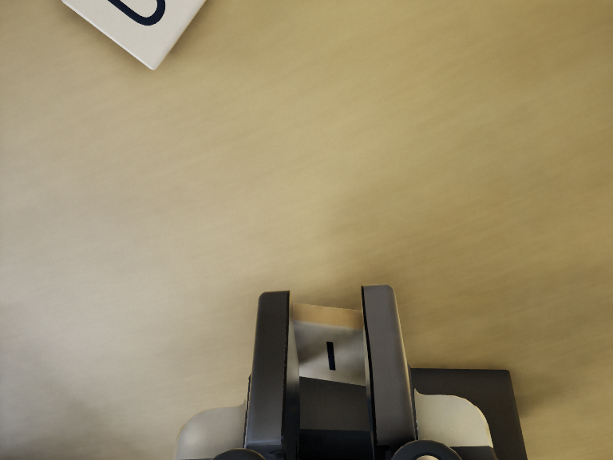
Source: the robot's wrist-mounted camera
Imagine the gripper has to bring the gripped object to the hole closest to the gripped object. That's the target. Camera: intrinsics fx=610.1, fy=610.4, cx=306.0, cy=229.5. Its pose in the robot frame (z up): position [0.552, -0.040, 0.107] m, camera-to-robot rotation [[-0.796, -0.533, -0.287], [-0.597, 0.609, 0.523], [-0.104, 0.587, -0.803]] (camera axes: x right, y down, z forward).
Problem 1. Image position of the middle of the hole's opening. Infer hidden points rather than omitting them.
(329, 444)
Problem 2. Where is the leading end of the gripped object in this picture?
(336, 372)
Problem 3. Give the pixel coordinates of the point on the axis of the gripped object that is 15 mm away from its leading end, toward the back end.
(332, 328)
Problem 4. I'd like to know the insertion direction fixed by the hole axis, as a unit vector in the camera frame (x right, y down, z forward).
[0.10, 0.81, 0.58]
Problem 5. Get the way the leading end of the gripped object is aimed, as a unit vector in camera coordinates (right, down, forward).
[0.09, 0.77, 0.63]
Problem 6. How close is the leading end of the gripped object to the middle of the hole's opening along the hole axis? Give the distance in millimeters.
12.5 mm
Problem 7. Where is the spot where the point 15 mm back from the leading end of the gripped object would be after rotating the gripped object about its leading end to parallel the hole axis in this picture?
(331, 325)
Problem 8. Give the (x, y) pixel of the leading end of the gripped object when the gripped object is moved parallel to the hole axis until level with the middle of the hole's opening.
(340, 406)
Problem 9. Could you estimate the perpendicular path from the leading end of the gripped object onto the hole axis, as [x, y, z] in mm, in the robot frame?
[1.4, 1.3, 10.7]
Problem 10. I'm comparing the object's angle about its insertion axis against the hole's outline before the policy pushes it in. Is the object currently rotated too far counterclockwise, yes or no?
No.
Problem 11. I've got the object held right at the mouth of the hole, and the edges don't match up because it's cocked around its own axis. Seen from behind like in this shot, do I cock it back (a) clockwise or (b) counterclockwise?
b
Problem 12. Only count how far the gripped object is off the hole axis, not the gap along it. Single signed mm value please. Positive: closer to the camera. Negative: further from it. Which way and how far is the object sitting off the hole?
-10.3
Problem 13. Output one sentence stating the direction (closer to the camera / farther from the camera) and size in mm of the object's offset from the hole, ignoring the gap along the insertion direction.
The object is 10.3 mm farther from the camera.
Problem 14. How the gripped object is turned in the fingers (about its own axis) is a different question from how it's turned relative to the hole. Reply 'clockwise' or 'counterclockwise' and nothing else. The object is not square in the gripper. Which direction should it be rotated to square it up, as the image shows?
counterclockwise
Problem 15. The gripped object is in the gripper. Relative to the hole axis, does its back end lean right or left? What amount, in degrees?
0.0°
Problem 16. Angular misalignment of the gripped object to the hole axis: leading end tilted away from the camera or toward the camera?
Away
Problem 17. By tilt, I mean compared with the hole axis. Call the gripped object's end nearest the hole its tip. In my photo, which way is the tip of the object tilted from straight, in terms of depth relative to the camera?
Away from the camera
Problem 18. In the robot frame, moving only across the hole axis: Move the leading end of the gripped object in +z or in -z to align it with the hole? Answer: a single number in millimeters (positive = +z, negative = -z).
10.7
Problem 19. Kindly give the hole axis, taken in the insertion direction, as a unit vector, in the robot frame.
[-0.67, 0.74, 0.00]
